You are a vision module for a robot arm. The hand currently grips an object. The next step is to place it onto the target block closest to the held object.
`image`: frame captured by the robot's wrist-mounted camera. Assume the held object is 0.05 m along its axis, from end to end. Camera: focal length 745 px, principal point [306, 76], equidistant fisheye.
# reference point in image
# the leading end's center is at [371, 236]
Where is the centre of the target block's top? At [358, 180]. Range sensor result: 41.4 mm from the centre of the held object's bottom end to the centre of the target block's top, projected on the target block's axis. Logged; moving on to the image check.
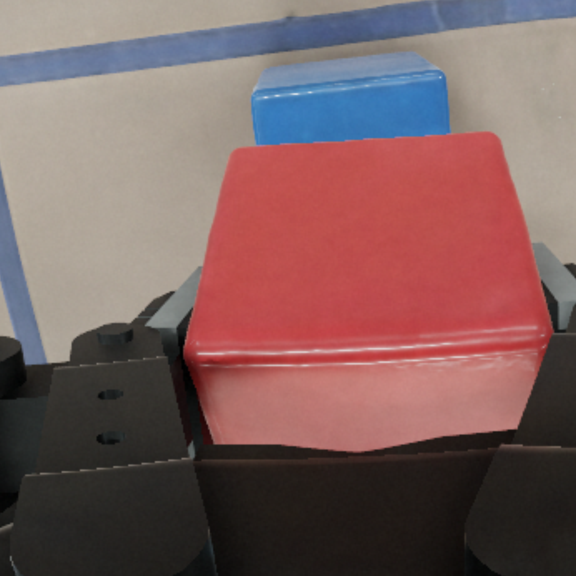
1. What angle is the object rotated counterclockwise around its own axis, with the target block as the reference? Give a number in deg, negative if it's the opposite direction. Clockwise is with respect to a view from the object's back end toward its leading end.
-1

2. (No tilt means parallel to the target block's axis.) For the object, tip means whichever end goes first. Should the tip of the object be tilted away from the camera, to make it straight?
Yes

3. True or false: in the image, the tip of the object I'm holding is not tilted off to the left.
True

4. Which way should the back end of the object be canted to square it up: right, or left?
It should be canted right.

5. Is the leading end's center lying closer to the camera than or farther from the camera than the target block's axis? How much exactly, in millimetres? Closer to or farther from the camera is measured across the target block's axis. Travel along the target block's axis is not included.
0 mm

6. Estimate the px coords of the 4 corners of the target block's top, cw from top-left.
[248, 95], [446, 72], [460, 257], [273, 280]

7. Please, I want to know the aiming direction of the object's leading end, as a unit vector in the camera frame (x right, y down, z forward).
[0.05, -0.49, 0.87]

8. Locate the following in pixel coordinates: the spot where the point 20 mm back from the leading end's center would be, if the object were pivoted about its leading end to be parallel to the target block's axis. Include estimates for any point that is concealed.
[380, 275]

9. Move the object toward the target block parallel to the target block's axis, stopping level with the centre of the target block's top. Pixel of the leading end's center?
[357, 179]
